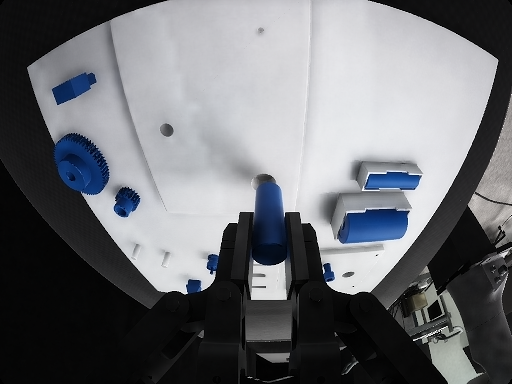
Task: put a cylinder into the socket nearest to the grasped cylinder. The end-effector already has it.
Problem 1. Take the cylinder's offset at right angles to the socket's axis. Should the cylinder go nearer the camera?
No

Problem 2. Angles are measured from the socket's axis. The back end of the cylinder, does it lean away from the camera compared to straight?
No

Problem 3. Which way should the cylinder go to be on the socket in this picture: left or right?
left

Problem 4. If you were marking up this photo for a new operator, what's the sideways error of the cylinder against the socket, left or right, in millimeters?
Right, 3.2 mm
